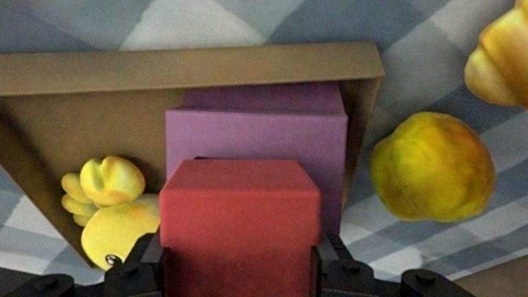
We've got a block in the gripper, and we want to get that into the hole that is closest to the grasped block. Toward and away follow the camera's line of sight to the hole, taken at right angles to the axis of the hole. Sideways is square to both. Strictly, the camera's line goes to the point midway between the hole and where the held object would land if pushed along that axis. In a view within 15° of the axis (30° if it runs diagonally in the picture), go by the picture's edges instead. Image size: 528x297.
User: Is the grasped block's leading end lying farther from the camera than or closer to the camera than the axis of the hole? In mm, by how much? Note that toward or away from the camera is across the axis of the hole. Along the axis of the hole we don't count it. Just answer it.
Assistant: closer, 4 mm
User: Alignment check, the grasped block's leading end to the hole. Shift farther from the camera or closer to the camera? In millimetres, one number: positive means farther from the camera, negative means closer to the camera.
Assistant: +4
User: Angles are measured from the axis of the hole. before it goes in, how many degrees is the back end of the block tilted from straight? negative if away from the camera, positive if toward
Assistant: +6°
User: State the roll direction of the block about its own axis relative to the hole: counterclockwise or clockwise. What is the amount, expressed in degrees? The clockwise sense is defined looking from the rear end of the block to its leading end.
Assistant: 0°
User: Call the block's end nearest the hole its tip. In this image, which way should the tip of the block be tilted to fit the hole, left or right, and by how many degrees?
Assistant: Right, 10 degrees
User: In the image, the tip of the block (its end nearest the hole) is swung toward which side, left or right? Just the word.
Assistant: left
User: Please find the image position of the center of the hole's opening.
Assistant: (245, 212)
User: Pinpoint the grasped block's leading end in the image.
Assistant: (239, 215)
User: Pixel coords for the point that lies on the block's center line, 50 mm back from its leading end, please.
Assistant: (240, 269)
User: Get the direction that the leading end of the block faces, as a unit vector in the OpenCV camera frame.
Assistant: [-0.07, -0.18, 0.98]
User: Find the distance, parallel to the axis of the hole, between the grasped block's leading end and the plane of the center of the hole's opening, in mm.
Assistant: 16 mm
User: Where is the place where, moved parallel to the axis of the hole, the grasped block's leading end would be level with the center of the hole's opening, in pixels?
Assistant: (245, 204)
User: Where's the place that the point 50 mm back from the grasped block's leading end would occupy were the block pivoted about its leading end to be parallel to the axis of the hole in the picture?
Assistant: (208, 271)
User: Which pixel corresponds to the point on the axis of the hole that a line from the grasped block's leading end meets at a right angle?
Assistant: (239, 224)
